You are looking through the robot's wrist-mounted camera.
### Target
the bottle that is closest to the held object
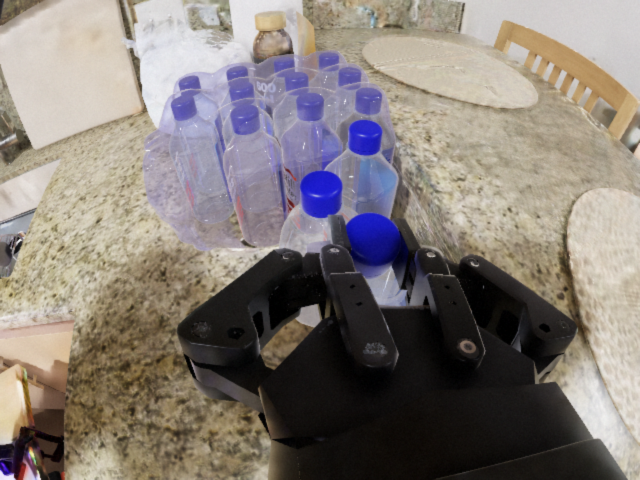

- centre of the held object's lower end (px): (366, 253)
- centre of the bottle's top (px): (387, 265)
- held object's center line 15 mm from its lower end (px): (371, 240)
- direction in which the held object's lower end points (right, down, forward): [-0.04, 0.46, 0.88]
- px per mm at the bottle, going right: 1.8
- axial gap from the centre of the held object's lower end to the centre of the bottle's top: 6.3 mm
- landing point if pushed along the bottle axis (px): (365, 260)
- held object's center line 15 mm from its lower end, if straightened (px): (369, 235)
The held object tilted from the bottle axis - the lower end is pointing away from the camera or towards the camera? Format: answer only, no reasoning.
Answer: away
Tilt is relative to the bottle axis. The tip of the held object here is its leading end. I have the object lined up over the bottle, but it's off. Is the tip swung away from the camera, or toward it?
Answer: Away from the camera.
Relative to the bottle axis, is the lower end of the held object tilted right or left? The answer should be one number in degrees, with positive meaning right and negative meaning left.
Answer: -6
